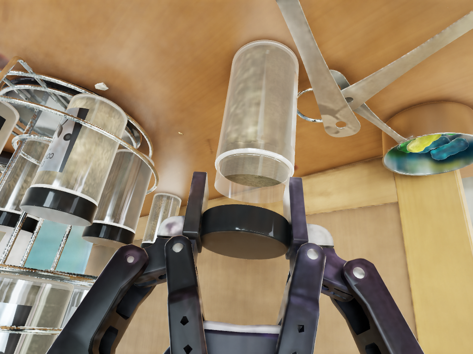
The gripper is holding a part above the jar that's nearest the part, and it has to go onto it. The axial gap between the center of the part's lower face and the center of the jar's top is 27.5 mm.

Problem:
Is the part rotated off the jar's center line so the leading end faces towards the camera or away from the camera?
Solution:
away
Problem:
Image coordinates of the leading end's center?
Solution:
(245, 223)
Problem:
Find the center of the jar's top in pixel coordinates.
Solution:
(253, 173)
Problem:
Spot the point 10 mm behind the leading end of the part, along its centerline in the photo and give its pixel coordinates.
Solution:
(243, 242)
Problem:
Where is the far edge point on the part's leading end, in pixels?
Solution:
(243, 237)
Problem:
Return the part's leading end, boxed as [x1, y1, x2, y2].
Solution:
[201, 203, 289, 238]
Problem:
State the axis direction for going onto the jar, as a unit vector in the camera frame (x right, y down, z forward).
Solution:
[0.12, -0.90, 0.41]
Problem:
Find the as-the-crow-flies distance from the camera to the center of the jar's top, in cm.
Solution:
15.9 cm
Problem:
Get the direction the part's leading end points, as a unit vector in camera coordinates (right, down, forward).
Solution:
[0.11, -0.85, 0.51]
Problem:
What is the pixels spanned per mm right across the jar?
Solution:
1.8
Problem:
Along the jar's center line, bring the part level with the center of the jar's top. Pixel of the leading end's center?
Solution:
(250, 174)
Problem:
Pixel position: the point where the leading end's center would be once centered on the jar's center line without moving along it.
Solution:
(248, 222)
